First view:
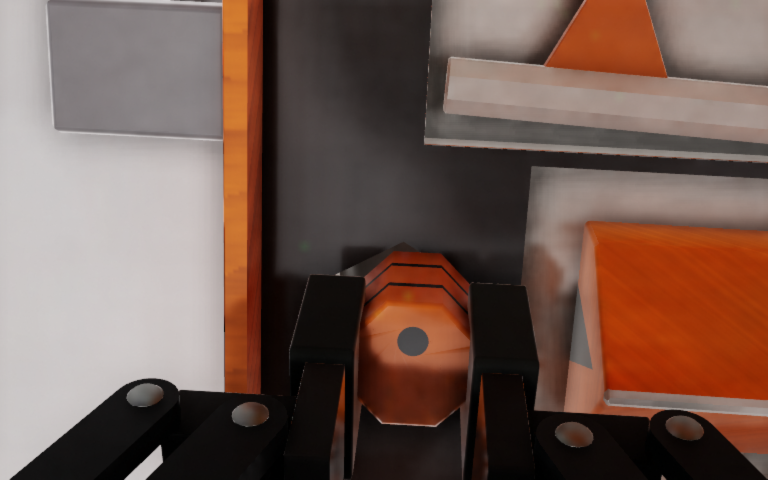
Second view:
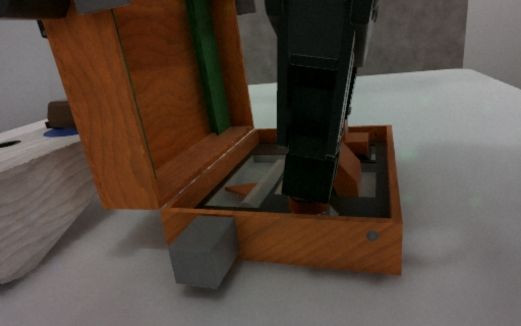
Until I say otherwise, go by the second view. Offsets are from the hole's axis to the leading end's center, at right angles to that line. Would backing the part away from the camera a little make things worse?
Yes

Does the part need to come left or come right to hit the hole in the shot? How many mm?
Right, 1.6 mm

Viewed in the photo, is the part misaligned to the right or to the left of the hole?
Left

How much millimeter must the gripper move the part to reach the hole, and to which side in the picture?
1.6 mm to the right
